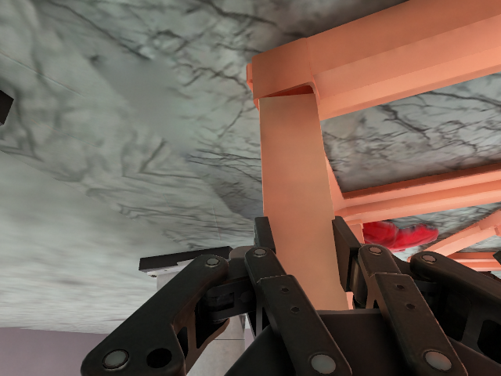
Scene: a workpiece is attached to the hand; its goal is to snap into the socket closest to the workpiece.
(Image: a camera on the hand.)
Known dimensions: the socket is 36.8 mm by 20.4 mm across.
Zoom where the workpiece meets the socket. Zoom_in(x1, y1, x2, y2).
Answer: zoom_in(150, 0, 460, 310)
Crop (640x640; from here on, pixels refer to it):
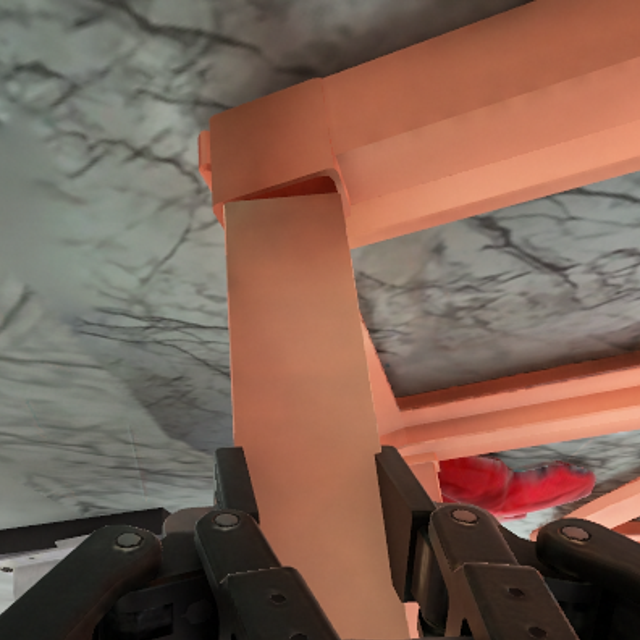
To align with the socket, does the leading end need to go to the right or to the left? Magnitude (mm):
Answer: right, 0.4 mm
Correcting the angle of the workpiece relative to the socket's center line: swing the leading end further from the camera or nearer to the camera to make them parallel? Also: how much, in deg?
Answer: nearer, 0.9°
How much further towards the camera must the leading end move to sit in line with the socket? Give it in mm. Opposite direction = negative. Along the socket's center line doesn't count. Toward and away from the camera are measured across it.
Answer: -0.6
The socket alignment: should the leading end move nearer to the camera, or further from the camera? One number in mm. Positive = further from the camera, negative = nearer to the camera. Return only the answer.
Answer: 0.6
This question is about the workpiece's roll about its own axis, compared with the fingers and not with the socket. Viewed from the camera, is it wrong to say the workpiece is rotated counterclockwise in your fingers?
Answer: No
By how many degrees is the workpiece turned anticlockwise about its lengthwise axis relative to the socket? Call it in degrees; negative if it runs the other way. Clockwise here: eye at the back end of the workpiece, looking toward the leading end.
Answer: -17.6
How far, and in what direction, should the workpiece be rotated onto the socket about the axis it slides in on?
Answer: 17.6 degrees counterclockwise
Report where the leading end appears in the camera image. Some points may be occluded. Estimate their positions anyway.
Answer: [282, 219]
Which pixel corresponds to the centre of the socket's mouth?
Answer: [282, 211]
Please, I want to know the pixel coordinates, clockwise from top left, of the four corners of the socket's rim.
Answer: [216, 208], [331, 171], [346, 214], [239, 245]
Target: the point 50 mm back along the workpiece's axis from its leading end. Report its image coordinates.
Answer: [295, 355]
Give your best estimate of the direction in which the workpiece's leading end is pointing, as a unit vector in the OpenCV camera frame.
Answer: [-0.02, -0.88, 0.47]
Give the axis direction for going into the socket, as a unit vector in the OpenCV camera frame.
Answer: [-0.03, -0.89, 0.46]
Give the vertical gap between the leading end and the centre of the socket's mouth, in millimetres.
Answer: 4.0 mm
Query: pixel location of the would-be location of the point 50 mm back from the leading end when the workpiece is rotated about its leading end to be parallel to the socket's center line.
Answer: [295, 357]
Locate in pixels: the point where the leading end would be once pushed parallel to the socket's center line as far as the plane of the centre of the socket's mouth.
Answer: [281, 210]
